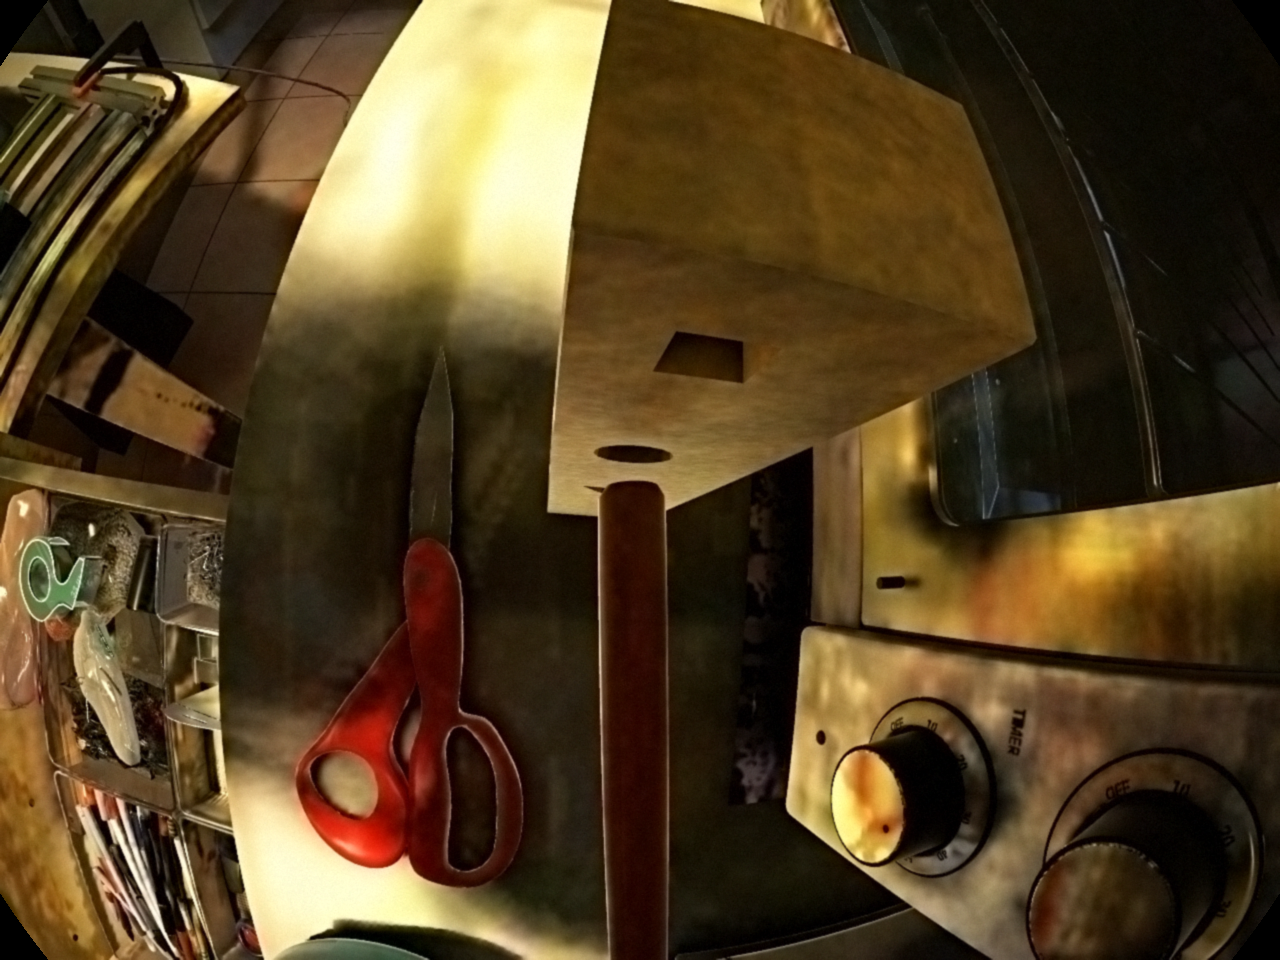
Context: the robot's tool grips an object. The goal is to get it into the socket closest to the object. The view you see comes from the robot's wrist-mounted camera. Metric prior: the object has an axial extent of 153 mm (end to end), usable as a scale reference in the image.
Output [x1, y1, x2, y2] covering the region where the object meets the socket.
[450, 340, 840, 730]
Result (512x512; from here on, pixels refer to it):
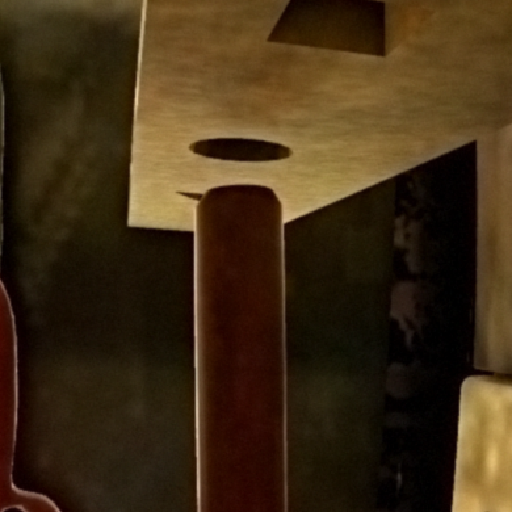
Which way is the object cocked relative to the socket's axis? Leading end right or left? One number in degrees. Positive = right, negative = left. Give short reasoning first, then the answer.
Leading end at (239,190)
30 mm back along its center line: (242,488)
If it were straight, that would be at (222,486)
The difference has a component of 19.7 px right
At about 10.06 px/mm, that's 19.7 / 10.06 = 2.0 mm
Its tail end leans asin(2.0 / 30) = 4° that way, so its leading end points left
Final answer: -4
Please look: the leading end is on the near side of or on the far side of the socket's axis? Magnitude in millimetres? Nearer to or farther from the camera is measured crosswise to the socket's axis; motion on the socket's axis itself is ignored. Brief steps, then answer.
Leading end at (239,190), socket at (240,150)
Gap along the axis ≈ 6.1 mm
Pushed straight in, it lands at (242,131)
Its miss has a component of 19.1 px to the near side
Scale that way ≈ 2.07 px/mm
Offset = 19.1 / 2.07 = 9.2 mm
Final answer: Near side, 9.2 mm
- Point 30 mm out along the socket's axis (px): (226,412)
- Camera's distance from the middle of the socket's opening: 8.0 cm
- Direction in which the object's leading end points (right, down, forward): [-0.01, -0.98, 0.19]
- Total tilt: 4 degrees
